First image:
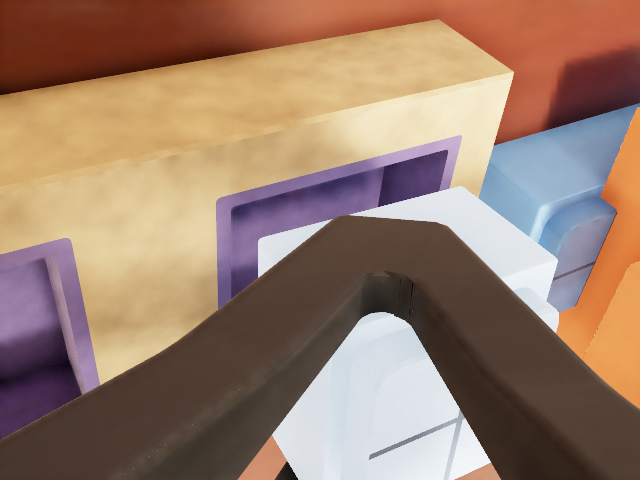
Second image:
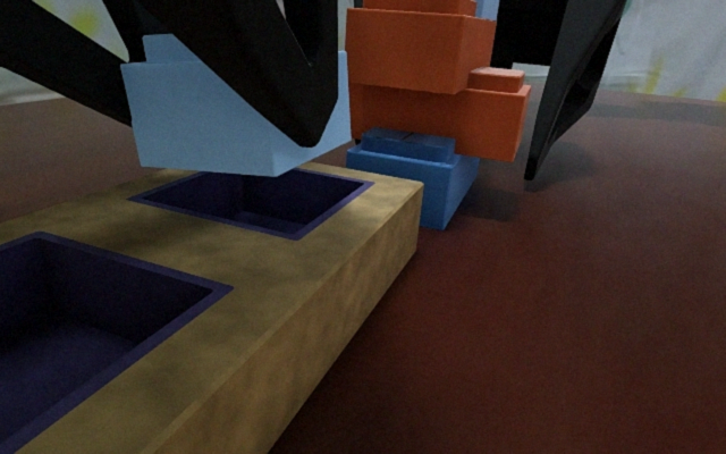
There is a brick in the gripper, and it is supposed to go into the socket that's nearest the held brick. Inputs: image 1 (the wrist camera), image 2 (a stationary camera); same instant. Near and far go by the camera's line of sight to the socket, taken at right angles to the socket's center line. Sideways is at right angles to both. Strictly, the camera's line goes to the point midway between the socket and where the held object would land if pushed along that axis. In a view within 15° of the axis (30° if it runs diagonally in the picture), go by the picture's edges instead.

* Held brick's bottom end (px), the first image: (358, 302)
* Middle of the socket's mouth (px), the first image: (335, 268)
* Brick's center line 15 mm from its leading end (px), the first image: (417, 370)
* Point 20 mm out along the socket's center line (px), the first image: (408, 361)
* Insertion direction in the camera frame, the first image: [-0.48, -0.61, 0.63]
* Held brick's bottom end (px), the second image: (253, 152)
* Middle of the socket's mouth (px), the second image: (262, 190)
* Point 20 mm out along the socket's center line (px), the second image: (261, 97)
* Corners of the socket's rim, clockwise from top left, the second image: (140, 198), (241, 159), (365, 183), (293, 234)
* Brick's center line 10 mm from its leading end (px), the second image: (247, 104)
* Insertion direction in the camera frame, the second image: [-0.07, 0.92, 0.39]
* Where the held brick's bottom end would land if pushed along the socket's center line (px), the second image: (254, 190)
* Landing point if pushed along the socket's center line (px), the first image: (328, 264)
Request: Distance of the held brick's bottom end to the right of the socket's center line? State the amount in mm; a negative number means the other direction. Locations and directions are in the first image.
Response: -1
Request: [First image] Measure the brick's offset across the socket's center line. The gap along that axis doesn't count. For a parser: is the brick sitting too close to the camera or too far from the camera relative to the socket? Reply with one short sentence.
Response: It is too close to the camera.
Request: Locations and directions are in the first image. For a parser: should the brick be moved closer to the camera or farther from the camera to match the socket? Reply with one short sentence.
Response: It should be moved farther from the camera.
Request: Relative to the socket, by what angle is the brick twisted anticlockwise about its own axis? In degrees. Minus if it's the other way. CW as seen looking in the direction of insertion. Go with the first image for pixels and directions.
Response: -1
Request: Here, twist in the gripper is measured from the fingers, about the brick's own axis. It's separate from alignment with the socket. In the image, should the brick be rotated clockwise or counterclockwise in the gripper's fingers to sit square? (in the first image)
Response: counterclockwise
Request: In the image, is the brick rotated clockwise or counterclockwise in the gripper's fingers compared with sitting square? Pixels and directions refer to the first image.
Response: clockwise
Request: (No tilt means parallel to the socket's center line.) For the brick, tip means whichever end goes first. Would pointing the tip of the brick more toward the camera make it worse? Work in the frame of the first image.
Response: No
